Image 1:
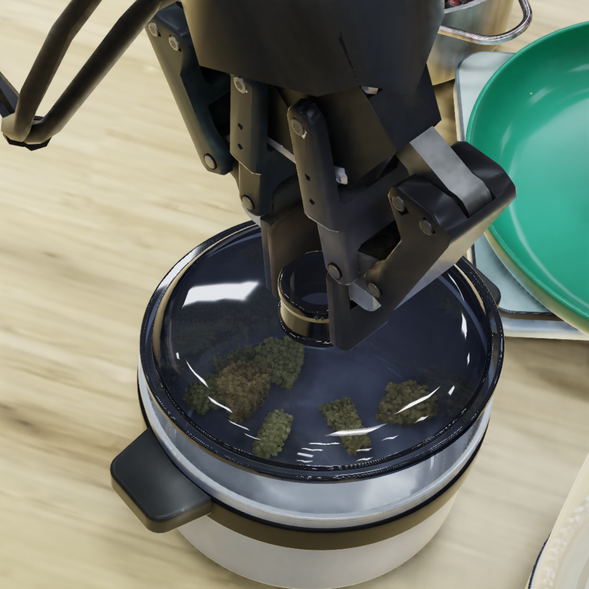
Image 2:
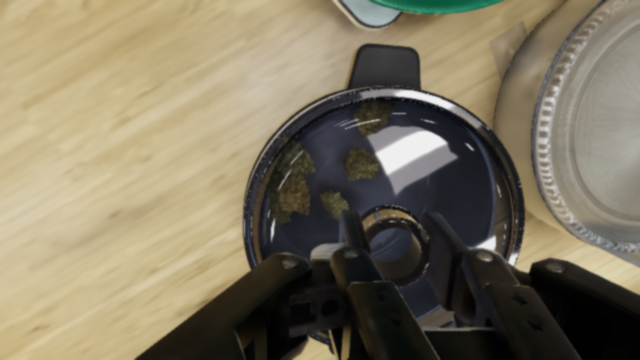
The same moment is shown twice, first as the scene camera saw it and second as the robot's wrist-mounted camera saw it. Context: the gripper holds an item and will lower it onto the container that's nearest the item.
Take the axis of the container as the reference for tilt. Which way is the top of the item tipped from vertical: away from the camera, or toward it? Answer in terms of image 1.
away
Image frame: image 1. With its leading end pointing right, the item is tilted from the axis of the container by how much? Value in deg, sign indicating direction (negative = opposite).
5.4
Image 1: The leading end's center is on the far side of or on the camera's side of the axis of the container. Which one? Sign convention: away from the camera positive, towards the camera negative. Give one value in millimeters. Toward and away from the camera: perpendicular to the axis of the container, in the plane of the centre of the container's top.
0.8
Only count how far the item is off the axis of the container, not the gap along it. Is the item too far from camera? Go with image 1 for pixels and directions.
Yes
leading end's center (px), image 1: (321, 338)
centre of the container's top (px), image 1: (317, 362)
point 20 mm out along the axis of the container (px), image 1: (322, 328)
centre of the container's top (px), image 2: (375, 220)
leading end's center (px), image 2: (382, 228)
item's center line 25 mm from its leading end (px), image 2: (392, 251)
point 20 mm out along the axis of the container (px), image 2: (388, 236)
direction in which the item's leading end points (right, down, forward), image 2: [-0.01, -0.23, 0.97]
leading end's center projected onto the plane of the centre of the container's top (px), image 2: (374, 218)
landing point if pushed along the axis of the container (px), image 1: (318, 360)
